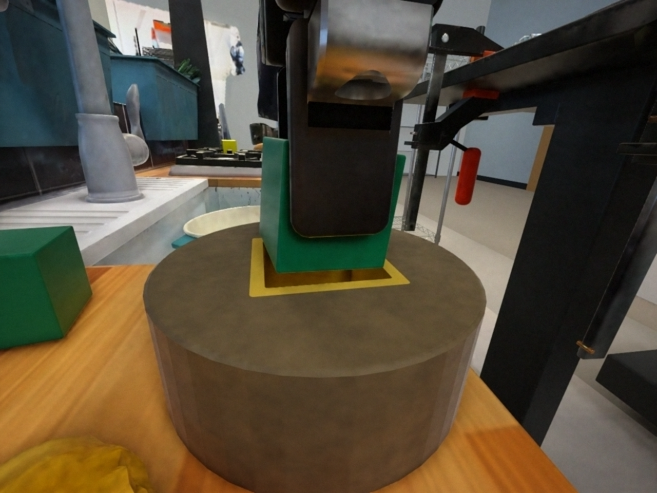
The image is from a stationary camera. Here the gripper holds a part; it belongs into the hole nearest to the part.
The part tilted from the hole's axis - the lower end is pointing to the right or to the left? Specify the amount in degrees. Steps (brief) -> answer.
Lower end at (316, 249)
10 mm back along its center line: (320, 216)
If it were straight, that would be at (317, 216)
The difference has a component of 2.9 px to the right
At about 3.55 px/mm, that's 2.9 / 3.55 = 0.8 mm
Its top leans asin(0.8 / 10) = 5° that way, so its lower end points to the left
=> left, 5°
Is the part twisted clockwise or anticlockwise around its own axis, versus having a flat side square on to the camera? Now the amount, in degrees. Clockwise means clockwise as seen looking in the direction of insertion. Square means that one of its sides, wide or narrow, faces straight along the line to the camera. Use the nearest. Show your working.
Across its lower end, its midline runs from (266, 250) to (360, 248)
Square to the camera, that would run from (266, 244) to (365, 255)
So it's rolled about 21° anticlockwise
=> anticlockwise, 21°
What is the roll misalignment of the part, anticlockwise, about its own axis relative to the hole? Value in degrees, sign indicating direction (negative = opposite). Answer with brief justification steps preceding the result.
Across its lower end, its midline runs from (266, 250) to (360, 248)
Matched to the hole, that would run from (265, 248) to (362, 250)
So it's rolled about 7° anticlockwise
=> 7
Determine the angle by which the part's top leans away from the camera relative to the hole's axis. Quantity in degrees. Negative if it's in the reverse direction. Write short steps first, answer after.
Lower end at (316, 249)
10 mm back along its center line: (320, 216)
If it were straight, that would be at (317, 216)
The difference has a component of 0.1 px further from the camera
At about 0.91 px/mm, that's 0.1 / 0.91 = 0.1 mm
Its top leans asin(0.1 / 10) = 1° that way, so its lower end points nearer to the camera
=> 1
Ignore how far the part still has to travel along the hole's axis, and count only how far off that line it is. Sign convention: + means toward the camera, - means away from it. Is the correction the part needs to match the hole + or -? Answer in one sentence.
The correction is +.
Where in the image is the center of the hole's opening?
(319, 257)
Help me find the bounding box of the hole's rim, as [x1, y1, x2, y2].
[262, 237, 393, 288]
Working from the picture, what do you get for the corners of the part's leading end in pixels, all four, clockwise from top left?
(258, 233), (341, 233), (384, 268), (276, 274)
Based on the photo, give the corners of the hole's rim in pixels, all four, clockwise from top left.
(262, 241), (354, 237), (393, 278), (264, 288)
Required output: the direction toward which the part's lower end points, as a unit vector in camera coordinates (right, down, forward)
[-0.12, 0.93, 0.34]
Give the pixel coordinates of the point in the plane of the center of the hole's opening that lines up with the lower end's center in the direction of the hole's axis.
(316, 255)
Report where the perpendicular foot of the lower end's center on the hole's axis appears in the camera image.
(319, 251)
